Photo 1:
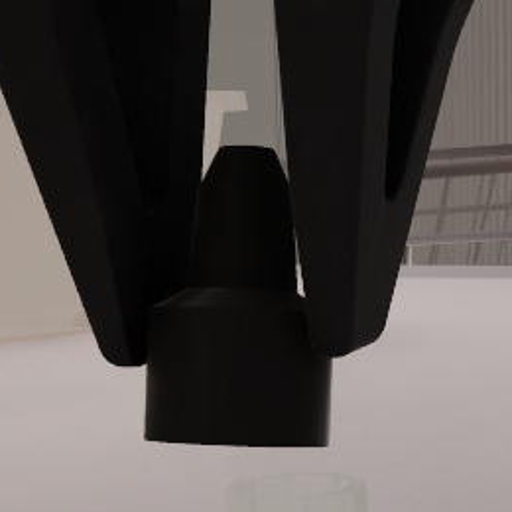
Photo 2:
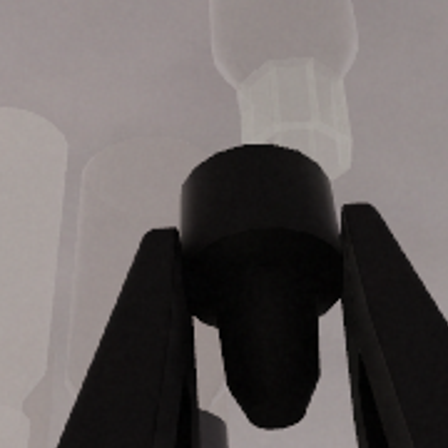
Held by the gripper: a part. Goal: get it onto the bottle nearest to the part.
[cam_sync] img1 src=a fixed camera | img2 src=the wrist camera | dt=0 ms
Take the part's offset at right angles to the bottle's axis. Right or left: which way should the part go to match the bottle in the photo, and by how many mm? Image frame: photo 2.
Right, 5.4 mm

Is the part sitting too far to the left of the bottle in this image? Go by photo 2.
Yes

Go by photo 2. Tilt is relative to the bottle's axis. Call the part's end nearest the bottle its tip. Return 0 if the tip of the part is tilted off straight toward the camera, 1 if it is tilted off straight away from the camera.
1

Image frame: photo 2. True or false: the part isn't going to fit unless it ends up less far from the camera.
True

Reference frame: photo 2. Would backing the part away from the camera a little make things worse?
Yes
